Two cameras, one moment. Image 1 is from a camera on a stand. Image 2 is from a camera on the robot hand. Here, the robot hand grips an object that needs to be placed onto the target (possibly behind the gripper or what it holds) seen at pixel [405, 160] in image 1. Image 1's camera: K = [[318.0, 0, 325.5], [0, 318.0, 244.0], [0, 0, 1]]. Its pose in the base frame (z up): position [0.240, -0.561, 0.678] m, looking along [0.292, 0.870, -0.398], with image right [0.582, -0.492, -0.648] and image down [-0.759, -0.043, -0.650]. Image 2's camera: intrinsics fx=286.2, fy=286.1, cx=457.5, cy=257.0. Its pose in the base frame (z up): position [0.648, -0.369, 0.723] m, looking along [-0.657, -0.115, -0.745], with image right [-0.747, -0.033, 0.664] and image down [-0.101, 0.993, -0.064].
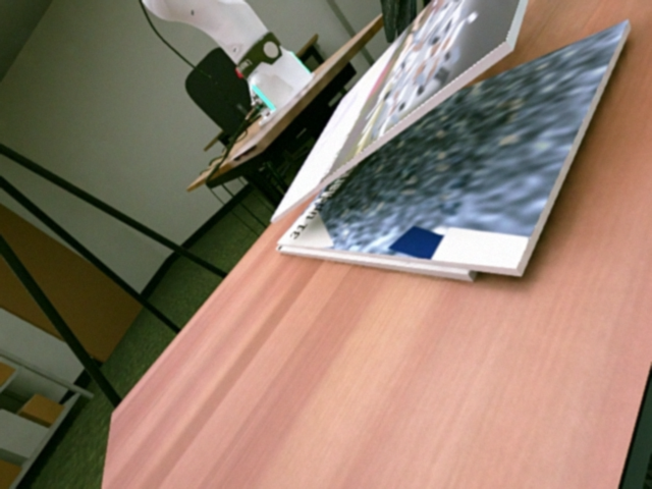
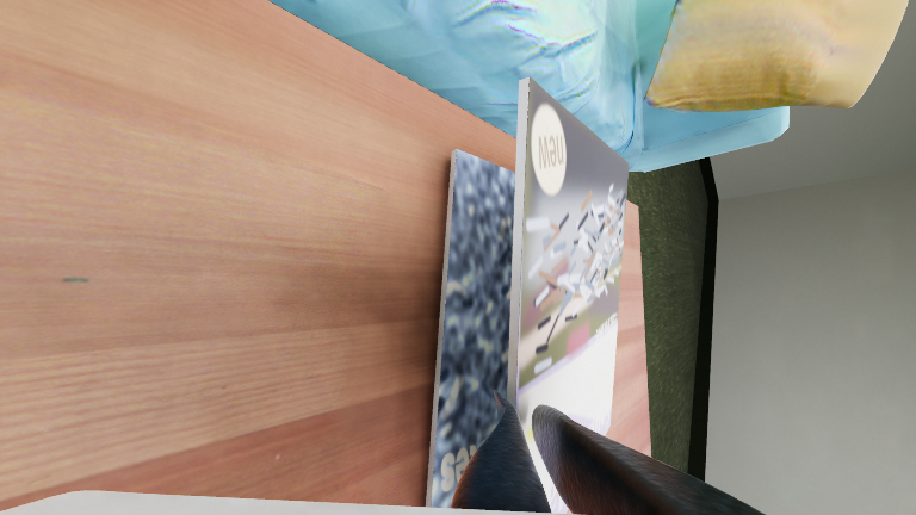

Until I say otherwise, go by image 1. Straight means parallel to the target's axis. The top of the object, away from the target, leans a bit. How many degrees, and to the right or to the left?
11° to the left

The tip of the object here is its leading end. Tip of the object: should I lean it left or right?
Left.

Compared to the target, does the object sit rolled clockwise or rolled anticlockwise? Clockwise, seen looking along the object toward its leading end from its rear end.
Anticlockwise

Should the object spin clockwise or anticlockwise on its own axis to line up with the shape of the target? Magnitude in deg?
Clockwise, 10 degrees

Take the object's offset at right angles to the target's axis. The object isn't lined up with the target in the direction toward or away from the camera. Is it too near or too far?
Too far

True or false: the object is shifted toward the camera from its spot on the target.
False

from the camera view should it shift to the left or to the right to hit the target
to the left
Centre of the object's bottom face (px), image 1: (381, 91)
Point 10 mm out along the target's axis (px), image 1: (399, 151)
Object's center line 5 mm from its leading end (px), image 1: (377, 87)
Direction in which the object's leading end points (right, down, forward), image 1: [0.78, 0.53, 0.32]
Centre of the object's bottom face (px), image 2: (579, 325)
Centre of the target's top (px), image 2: (528, 318)
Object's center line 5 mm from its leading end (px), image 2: (587, 326)
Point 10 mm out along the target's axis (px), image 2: (538, 319)
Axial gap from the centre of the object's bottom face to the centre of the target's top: 57.3 mm
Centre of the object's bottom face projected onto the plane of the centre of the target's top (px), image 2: (515, 317)
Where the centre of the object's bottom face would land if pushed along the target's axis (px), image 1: (418, 144)
